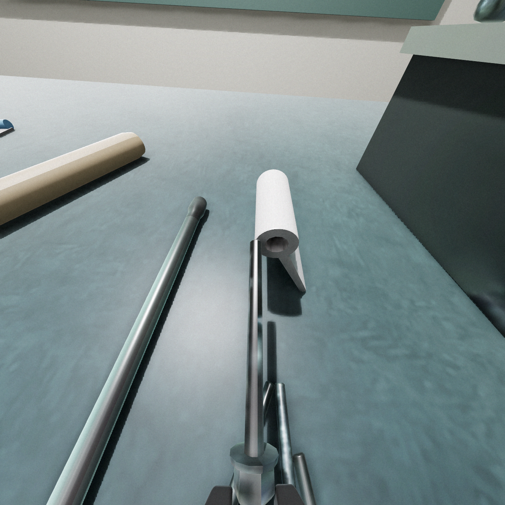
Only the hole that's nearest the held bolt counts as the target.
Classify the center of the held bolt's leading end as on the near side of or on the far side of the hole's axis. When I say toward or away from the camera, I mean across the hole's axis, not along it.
Near side
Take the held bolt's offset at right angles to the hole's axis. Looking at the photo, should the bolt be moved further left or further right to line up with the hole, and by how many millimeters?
Further right, 8.1 mm
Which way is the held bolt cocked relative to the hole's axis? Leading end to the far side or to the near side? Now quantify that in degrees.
Near side, 10°
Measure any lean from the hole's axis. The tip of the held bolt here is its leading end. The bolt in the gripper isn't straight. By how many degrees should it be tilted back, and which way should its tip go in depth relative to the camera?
10°, tip away from the camera
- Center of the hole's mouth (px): (276, 244)
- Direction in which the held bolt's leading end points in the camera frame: [0.02, -0.87, 0.48]
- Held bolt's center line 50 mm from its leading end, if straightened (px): (249, 436)
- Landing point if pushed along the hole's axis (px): (255, 233)
